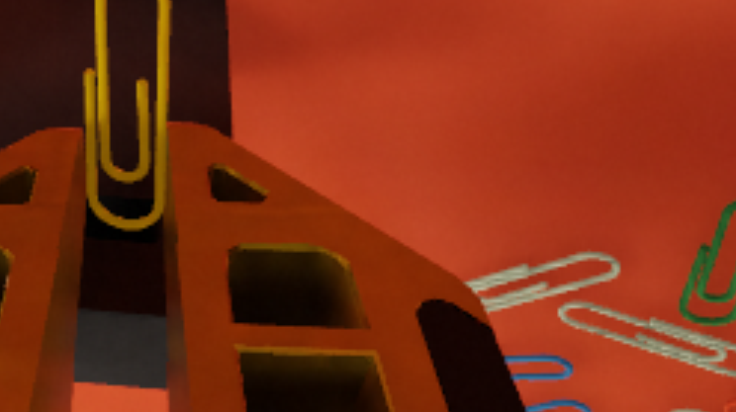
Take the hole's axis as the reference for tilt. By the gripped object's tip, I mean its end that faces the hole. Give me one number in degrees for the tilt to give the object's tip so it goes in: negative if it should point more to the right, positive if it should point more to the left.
+9°

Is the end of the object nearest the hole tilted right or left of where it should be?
right

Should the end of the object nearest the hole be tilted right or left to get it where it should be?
left

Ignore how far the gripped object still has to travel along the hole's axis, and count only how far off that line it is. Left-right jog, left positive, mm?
2.5 mm

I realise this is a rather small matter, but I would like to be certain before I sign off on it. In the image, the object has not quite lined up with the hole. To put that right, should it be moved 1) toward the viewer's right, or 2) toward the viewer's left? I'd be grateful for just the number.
2

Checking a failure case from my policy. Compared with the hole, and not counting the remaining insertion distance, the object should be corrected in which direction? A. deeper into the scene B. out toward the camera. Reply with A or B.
A

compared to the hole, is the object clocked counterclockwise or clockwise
clockwise

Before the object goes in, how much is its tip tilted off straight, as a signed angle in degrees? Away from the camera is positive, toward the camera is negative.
-15°

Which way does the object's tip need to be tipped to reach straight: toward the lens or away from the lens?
Away from the lens, by 15°.

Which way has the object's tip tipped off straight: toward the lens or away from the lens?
Toward the lens, by 15°.

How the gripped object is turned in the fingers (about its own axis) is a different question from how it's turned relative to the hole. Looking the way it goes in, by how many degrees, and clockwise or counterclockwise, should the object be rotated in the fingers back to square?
It should be rotated 10° counterclockwise back to square.

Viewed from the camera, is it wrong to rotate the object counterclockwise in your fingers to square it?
No

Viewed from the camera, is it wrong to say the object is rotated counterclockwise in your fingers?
Yes
